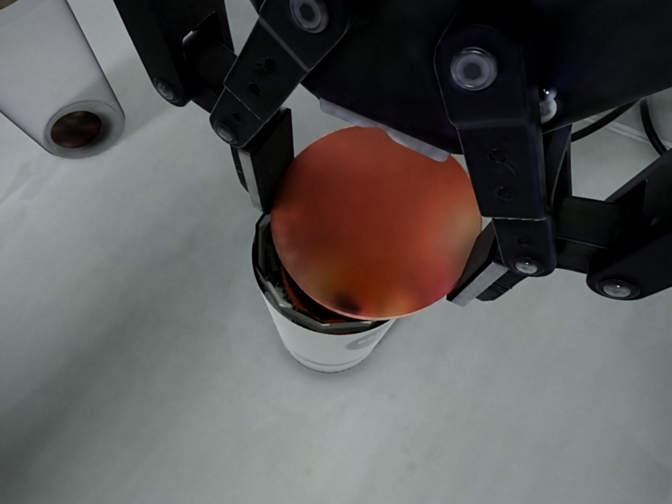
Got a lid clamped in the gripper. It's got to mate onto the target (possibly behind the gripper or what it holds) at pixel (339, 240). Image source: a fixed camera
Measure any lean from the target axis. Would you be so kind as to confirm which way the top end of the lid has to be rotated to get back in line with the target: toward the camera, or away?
Away
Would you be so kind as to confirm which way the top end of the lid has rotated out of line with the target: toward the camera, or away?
Toward
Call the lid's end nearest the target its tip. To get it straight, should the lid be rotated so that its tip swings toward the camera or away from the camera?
Toward the camera
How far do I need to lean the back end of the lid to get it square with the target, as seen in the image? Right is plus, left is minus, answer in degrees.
3°
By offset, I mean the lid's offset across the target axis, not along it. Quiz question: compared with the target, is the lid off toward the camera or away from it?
Away from it
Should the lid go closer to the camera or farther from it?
Closer
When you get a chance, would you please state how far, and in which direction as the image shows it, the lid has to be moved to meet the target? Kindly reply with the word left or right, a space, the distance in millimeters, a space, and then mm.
left 12 mm
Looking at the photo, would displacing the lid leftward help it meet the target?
Yes
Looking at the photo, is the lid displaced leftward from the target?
No
